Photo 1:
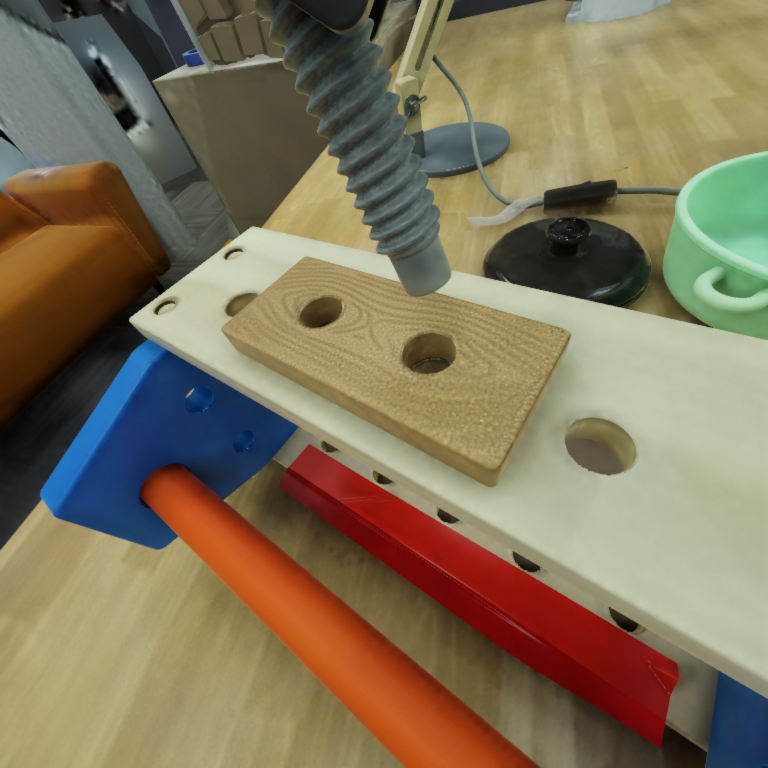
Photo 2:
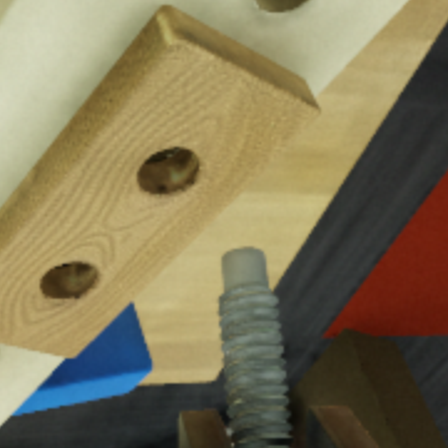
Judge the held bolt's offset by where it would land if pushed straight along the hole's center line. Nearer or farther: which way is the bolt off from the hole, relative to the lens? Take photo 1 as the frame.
Nearer

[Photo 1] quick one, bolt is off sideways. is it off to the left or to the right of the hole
to the right

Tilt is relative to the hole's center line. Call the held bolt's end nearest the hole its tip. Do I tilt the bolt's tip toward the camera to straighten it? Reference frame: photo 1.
No.

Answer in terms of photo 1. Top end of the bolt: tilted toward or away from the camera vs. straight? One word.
away

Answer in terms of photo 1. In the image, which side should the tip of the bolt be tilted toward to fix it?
Left

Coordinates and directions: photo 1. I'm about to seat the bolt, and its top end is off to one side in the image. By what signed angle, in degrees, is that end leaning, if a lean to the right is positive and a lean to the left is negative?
-15°
